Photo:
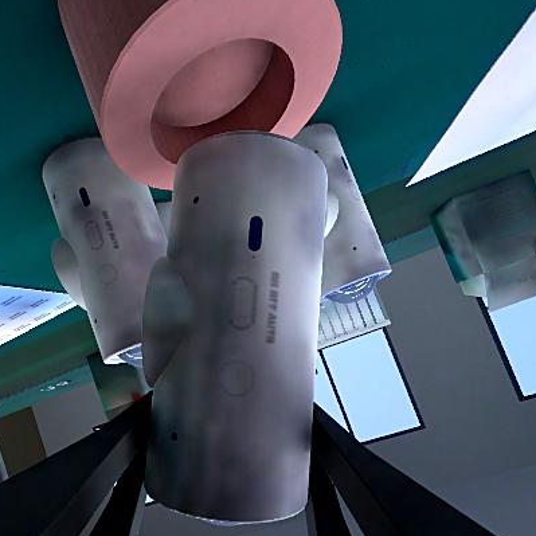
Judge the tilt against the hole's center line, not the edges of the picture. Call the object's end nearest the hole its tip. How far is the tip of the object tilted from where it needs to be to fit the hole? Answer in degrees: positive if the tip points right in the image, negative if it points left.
+23.6°
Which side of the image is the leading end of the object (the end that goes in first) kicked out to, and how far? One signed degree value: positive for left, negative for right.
-23.6°
